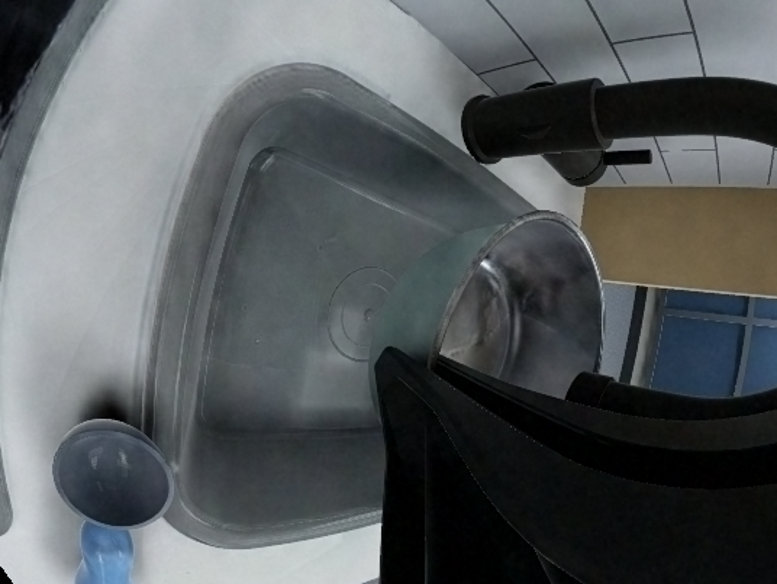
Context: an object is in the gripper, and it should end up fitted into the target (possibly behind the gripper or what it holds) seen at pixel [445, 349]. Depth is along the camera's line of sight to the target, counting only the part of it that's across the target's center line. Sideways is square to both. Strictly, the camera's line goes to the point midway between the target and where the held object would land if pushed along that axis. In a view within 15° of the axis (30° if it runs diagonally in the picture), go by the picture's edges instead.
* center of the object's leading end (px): (452, 348)
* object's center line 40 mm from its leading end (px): (527, 369)
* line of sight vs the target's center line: 50°
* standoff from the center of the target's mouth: 5 mm
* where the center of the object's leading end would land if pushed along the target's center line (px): (443, 345)
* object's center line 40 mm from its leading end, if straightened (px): (529, 370)

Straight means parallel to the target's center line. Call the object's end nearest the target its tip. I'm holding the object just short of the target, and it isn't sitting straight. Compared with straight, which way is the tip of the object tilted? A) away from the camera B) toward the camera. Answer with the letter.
A

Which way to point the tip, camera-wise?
Toward the camera.

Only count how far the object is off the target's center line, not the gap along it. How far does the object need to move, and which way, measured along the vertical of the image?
1 mm toward the bottom
